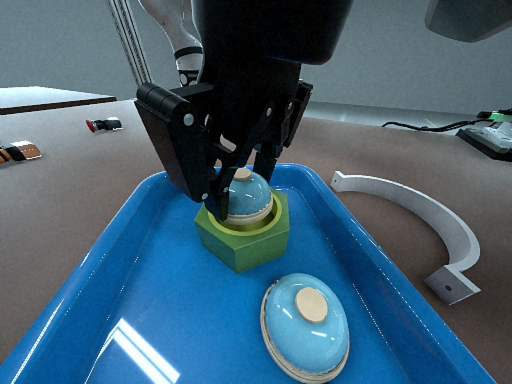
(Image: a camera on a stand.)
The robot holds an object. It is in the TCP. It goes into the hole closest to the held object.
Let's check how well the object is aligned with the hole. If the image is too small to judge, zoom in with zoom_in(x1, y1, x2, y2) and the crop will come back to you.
zoom_in(200, 130, 320, 250)
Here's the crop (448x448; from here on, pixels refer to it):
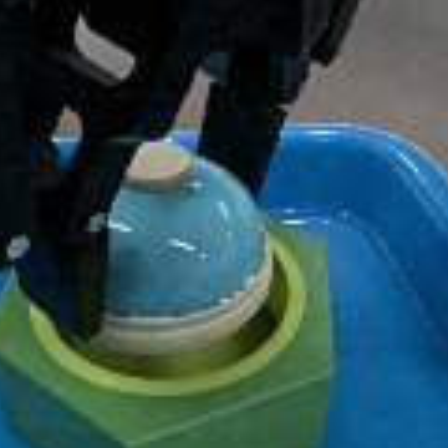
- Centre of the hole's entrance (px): (168, 283)
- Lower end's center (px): (158, 271)
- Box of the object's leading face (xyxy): [44, 207, 269, 357]
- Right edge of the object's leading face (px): (268, 266)
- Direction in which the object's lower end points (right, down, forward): [-0.02, 0.79, 0.61]
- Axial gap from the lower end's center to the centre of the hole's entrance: 2 mm
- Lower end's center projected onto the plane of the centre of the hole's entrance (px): (158, 276)
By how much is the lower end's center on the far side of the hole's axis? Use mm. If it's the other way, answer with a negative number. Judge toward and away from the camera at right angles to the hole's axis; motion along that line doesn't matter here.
3
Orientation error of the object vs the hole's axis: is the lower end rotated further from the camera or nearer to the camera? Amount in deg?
0°
